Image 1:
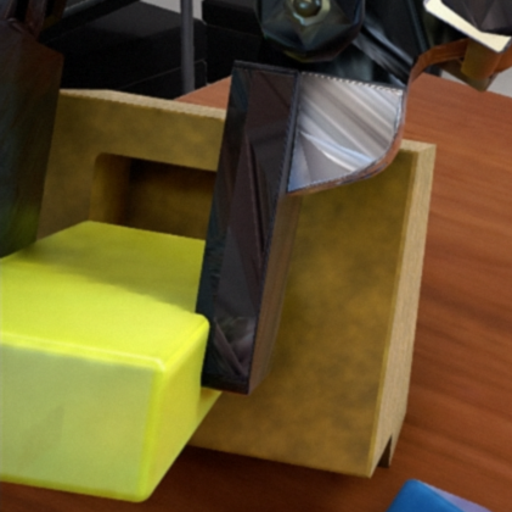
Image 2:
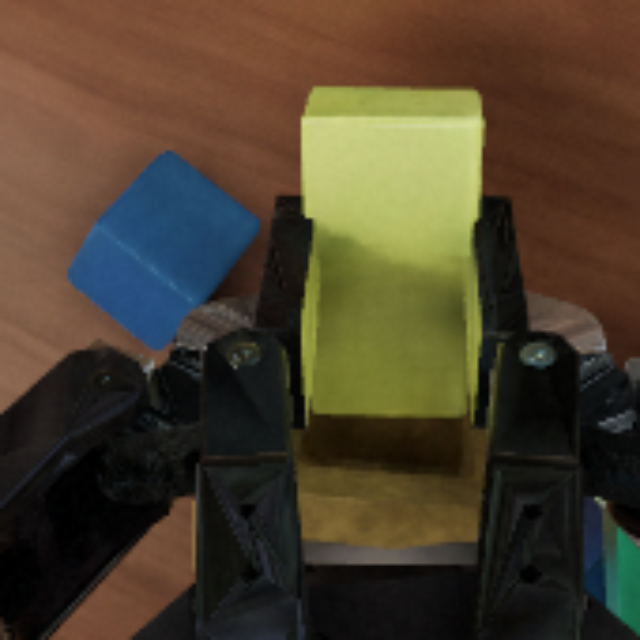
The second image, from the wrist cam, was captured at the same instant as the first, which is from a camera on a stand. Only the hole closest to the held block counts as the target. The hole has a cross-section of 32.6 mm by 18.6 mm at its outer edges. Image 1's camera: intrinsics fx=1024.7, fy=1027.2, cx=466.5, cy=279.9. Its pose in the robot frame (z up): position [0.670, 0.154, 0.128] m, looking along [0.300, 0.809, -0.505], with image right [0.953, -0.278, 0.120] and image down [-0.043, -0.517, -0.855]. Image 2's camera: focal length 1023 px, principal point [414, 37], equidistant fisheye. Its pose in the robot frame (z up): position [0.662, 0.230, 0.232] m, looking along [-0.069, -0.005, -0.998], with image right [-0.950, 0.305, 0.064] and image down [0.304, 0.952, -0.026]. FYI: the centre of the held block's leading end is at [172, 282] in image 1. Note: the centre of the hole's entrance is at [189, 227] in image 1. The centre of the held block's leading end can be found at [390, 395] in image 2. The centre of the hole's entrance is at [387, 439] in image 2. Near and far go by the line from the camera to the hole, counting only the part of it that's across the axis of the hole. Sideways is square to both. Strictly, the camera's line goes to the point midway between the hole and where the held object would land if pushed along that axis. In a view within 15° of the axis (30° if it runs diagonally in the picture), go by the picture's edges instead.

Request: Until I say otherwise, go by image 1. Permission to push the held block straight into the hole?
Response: No. Tilt the held block's back end 4° up in the image and 5° farther from the camera, pivoting on its leading end. Move the held block 0.007 m up in the image and 0.004 m closer to the camera. Then push it straight in.

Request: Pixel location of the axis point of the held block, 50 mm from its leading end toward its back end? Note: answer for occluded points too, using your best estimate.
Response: [42, 382]

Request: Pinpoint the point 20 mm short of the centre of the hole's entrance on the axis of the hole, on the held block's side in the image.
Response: [137, 245]

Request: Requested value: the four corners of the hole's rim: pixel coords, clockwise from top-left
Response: [94, 150], [298, 185], [283, 302], [83, 267]

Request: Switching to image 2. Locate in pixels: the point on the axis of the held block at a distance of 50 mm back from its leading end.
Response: [394, 157]

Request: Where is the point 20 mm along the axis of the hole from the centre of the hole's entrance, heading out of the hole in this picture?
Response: [399, 355]

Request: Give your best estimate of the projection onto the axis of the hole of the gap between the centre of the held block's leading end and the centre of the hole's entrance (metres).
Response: 0.005 m

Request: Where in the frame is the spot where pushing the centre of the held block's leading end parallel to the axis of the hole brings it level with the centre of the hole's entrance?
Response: [387, 413]

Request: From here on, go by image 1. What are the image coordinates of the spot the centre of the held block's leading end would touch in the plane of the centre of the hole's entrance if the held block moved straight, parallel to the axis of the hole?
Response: [183, 277]
